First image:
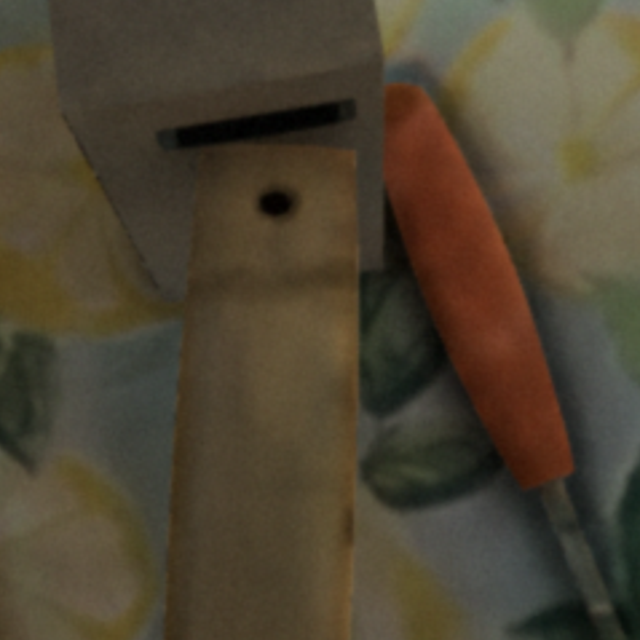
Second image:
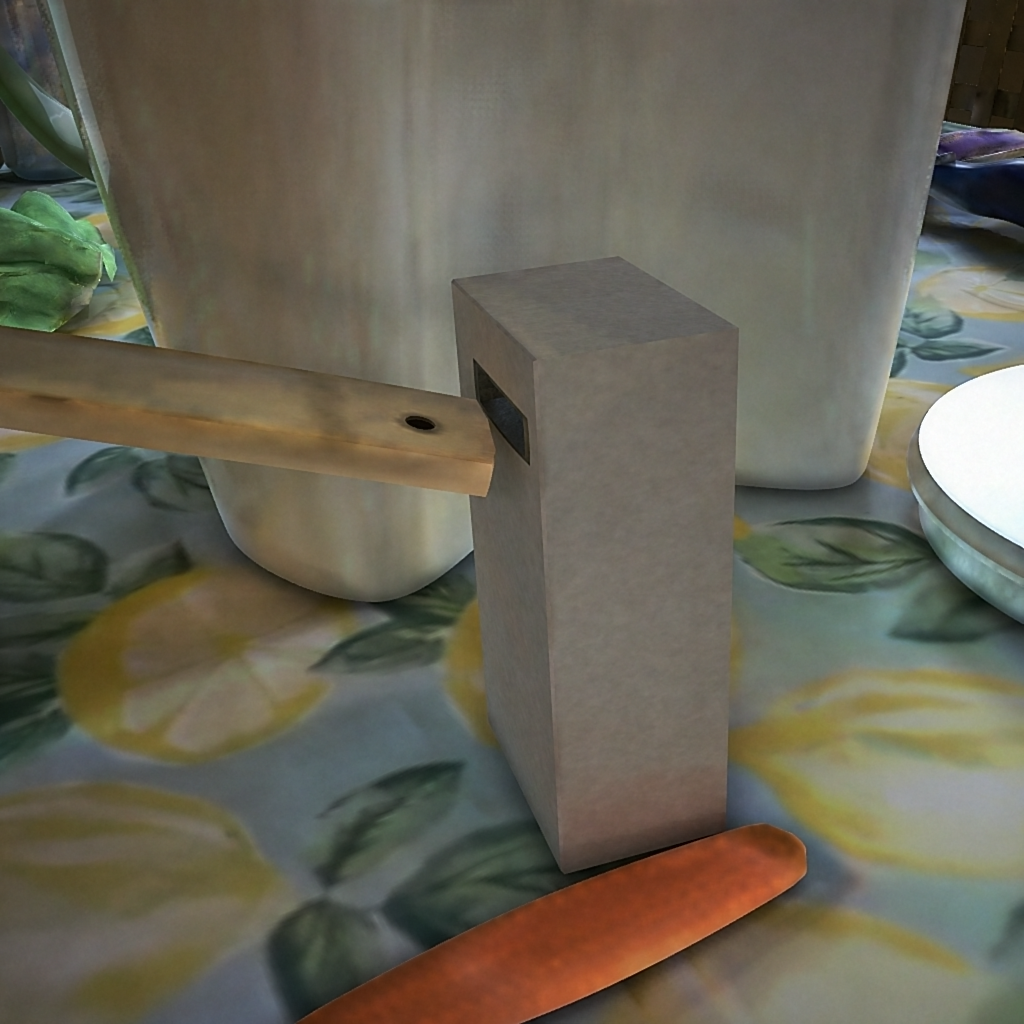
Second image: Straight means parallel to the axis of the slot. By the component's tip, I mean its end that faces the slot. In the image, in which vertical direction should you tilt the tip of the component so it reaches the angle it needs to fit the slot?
Up

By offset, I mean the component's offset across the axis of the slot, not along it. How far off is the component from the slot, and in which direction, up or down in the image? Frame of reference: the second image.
6.1 mm down

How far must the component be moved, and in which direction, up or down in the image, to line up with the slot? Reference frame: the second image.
6.1 mm up
